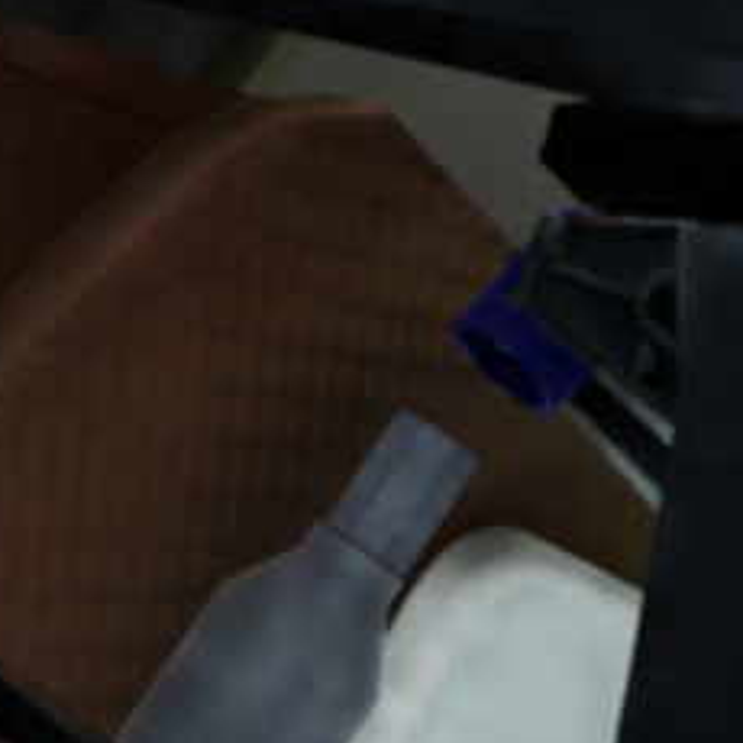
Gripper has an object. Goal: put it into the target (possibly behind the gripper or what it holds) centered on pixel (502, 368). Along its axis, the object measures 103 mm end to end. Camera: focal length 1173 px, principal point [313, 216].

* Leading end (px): [437, 437]
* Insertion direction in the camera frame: [0.70, -0.68, 0.25]
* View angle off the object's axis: 82°
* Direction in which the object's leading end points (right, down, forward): [0.57, -0.79, 0.23]
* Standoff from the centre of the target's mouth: 10.9 mm
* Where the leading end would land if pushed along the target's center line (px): [489, 382]
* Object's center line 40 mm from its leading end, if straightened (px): [234, 657]
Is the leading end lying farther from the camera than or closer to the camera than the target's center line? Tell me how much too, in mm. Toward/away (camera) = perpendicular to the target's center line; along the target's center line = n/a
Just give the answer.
Farther, 10.4 mm
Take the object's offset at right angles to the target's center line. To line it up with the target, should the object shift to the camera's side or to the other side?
the camera's side
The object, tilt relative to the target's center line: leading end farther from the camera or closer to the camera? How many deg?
Closer, 3°
